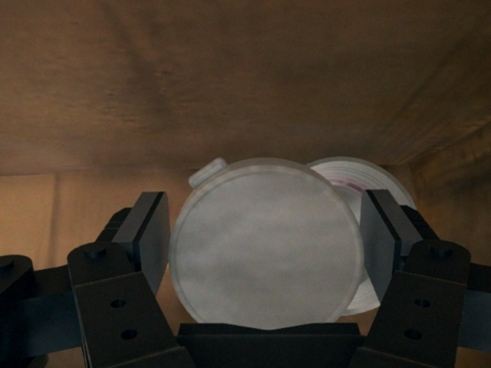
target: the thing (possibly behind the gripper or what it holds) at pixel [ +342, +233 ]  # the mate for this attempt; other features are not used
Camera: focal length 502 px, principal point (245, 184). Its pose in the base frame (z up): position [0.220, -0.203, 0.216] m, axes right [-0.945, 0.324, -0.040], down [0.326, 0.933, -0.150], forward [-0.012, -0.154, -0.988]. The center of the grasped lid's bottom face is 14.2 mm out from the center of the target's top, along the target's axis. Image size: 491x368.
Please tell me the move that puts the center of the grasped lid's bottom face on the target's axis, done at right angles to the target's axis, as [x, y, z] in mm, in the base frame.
[-25.1, 3.7, 0.0]

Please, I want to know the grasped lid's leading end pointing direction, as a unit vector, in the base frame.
[-0.10, -0.37, -0.92]

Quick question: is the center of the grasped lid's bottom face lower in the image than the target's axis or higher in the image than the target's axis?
Lower

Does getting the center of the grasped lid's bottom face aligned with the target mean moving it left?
No

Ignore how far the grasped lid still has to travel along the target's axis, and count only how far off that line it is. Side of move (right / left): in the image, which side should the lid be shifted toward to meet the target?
Right

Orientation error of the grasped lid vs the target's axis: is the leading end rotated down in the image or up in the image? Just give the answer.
Up

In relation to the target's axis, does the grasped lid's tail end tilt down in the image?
Yes

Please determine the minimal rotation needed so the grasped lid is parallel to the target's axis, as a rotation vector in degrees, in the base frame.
[22, -6, 0]

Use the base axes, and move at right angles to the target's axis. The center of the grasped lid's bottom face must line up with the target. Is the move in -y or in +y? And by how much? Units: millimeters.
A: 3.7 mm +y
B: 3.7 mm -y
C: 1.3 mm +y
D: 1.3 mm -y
A
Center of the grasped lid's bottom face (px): (265, 247)
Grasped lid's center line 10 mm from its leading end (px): (265, 260)
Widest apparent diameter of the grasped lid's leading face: 183 px
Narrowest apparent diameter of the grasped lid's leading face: 171 px
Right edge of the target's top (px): (422, 233)
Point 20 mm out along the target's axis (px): (352, 229)
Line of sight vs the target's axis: 9°
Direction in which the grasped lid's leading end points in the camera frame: [0.02, -0.24, 0.97]
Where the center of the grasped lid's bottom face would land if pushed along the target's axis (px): (265, 248)
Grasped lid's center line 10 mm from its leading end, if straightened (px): (265, 246)
